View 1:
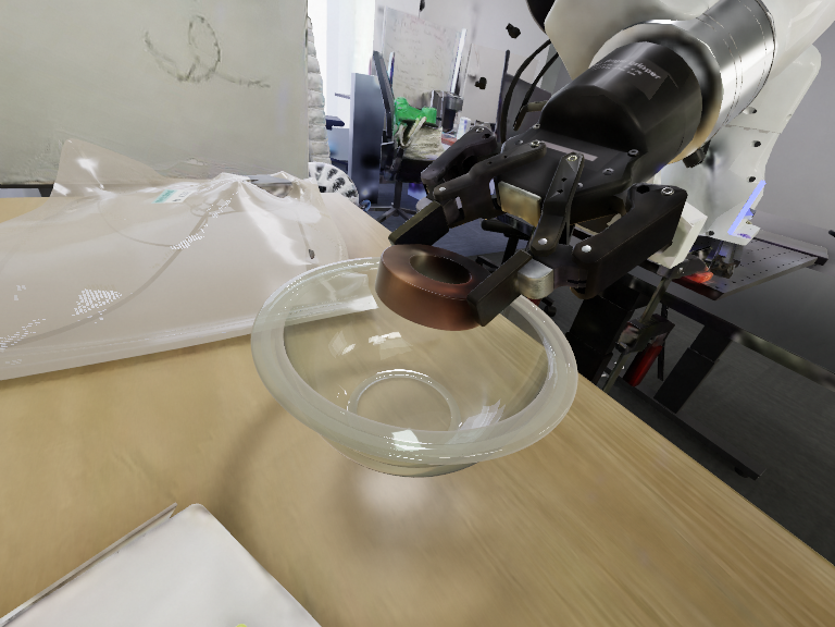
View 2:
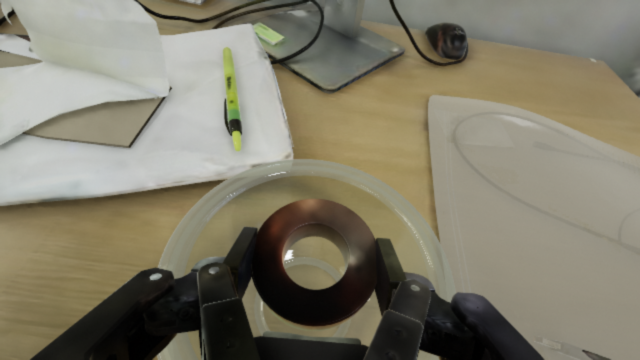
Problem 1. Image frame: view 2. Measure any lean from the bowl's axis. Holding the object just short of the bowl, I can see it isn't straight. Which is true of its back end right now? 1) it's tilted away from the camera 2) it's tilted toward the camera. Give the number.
2
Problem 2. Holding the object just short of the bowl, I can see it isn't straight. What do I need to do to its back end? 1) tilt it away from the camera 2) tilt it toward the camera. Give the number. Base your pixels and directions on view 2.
1
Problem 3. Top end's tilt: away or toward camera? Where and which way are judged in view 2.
toward
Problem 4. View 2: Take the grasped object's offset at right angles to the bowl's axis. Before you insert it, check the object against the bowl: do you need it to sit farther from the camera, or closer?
Farther
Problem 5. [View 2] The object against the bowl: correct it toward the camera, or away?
away
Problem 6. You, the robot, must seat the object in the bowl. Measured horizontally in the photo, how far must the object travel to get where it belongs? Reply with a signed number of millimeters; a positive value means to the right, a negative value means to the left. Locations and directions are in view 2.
-2 mm
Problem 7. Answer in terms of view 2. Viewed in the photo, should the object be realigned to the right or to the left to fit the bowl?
Left
